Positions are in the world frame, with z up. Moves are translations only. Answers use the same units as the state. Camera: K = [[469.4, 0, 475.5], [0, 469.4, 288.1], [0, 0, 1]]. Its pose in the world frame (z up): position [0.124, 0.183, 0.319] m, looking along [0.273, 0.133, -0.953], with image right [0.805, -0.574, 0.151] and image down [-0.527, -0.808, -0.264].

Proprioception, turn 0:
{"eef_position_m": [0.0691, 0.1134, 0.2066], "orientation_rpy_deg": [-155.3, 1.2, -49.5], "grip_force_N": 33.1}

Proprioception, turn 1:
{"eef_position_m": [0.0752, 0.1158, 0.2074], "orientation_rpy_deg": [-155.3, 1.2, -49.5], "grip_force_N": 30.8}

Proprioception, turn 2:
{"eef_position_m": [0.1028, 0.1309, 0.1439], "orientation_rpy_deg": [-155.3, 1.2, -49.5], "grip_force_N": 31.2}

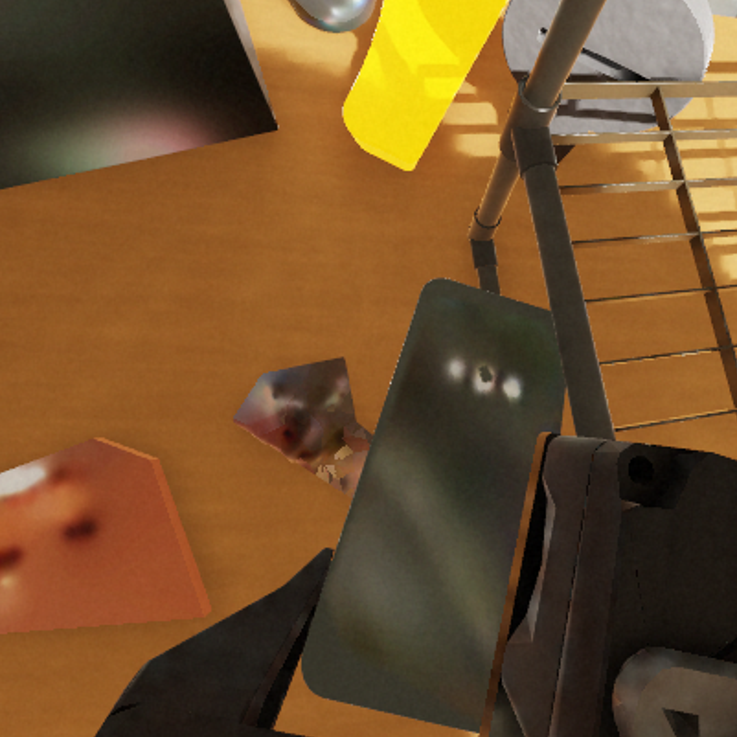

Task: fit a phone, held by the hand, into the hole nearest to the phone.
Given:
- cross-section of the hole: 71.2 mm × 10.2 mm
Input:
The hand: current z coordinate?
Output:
0.1439

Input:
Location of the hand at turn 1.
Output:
[0.0752, 0.1158, 0.2074]

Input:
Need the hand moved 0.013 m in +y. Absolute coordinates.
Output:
[0.1028, 0.1439, 0.1439]
